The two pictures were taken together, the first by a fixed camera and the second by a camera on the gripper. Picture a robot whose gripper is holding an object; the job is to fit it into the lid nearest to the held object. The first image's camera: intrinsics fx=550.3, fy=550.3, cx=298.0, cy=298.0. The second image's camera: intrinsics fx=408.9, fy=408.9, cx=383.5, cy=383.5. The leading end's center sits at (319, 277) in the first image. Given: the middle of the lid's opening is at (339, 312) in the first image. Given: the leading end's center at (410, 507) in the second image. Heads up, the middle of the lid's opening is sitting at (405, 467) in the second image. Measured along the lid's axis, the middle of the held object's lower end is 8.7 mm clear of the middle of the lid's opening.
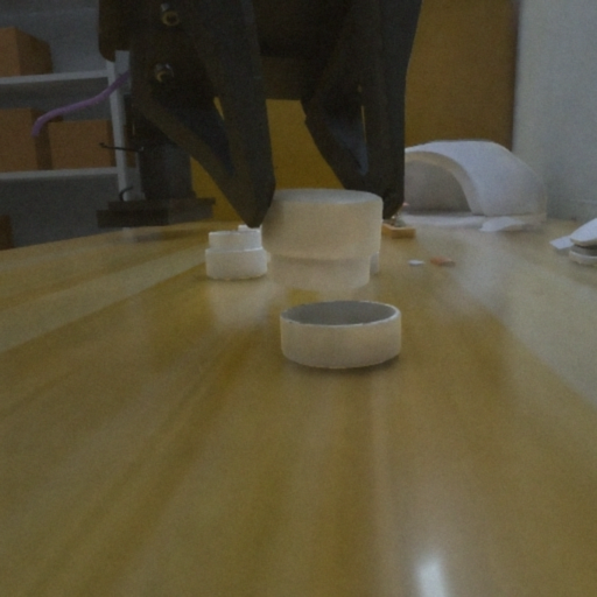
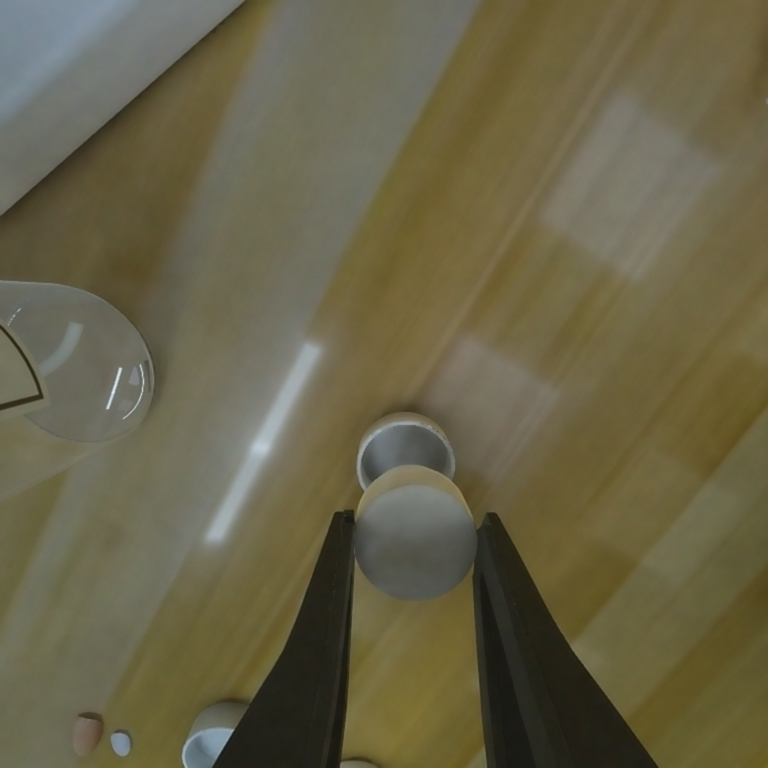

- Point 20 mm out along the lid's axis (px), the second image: (409, 497)
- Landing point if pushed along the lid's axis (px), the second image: (408, 494)
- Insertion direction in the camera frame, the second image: [-0.01, -0.24, 0.97]
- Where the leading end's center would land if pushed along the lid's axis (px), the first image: (320, 306)
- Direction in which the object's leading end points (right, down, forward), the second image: [0.01, -0.12, 0.99]
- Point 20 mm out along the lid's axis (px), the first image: (337, 240)

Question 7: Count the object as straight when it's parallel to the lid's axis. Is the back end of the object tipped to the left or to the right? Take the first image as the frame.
right

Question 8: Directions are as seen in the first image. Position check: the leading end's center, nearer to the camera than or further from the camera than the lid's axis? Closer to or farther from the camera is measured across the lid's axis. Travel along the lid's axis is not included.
Further
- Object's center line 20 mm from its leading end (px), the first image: (321, 208)

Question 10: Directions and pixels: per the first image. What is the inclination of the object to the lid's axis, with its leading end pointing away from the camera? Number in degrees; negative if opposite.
6

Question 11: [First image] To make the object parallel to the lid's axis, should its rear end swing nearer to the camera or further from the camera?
Further
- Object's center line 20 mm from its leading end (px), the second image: (414, 537)

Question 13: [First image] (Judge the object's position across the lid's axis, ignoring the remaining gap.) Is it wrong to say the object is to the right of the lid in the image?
Yes

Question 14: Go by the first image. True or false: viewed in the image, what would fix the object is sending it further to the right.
True
